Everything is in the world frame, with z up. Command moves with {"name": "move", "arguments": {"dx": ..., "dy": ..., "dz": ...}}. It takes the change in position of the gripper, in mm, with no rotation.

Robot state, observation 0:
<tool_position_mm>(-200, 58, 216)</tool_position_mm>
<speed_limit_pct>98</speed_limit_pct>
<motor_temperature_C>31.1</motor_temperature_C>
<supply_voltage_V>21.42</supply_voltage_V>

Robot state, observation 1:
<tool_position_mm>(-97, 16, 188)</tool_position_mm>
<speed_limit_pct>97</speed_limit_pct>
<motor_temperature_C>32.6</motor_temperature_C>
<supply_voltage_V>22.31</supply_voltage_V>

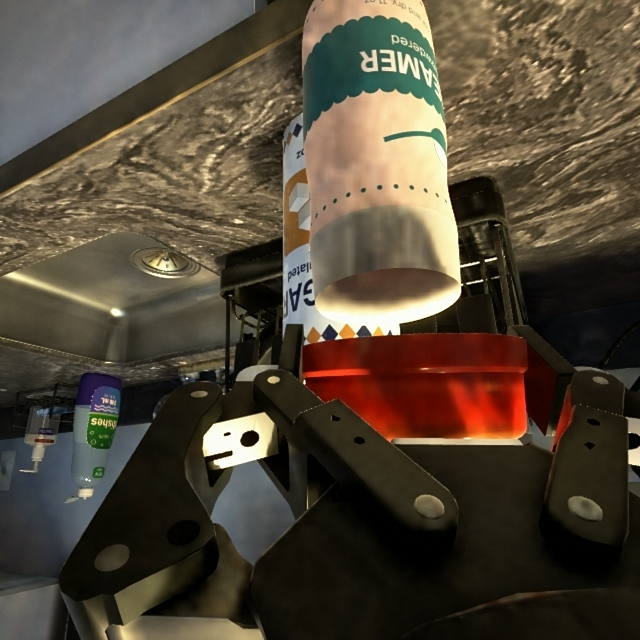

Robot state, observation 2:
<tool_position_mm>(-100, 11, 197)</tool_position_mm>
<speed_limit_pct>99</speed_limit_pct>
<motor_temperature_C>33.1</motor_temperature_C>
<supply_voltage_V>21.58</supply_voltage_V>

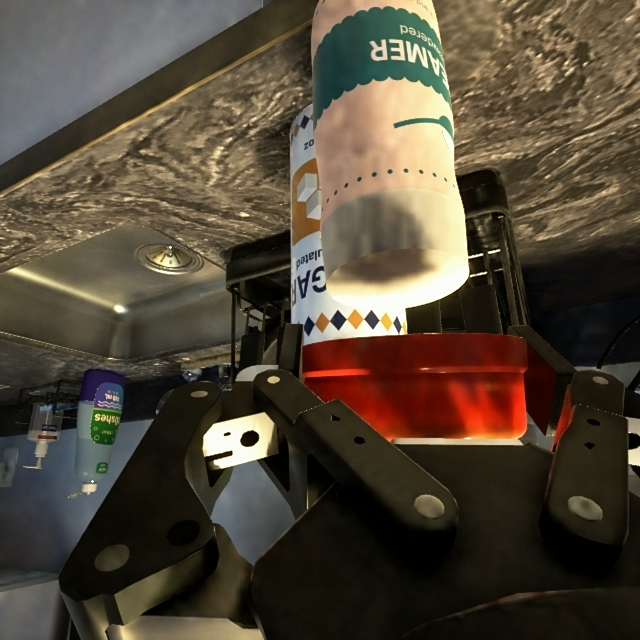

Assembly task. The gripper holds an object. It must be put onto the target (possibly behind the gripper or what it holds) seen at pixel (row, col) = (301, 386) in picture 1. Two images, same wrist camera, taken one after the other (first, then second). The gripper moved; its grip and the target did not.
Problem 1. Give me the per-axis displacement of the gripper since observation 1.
(-3, -5, 9)
